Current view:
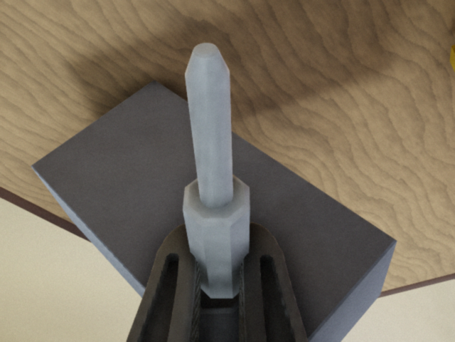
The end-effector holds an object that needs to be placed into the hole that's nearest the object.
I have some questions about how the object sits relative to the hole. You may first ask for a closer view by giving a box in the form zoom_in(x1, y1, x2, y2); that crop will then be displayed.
zoom_in(80, 82, 340, 342)
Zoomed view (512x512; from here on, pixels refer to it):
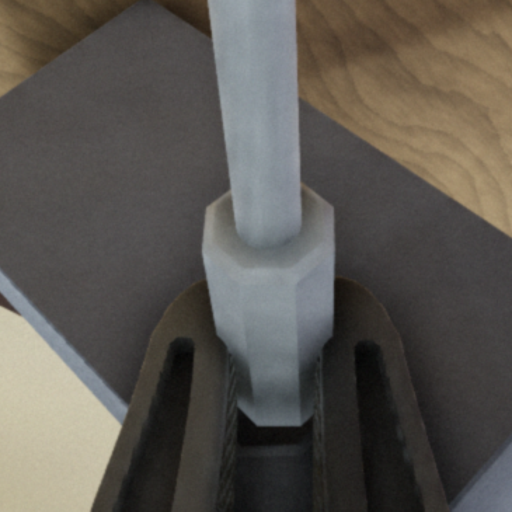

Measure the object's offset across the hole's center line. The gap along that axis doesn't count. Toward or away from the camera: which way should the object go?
Away from the camera

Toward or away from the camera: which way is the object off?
Toward the camera

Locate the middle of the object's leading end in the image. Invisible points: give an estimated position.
(280,381)

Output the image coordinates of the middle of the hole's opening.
(271,381)

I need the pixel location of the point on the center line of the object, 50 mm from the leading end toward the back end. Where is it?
(257,79)

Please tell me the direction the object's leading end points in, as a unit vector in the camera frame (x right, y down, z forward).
[0.03, 0.63, 0.77]

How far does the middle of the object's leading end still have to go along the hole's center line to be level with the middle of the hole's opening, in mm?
5.4 mm

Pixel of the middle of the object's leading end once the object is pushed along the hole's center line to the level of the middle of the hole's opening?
(286,400)
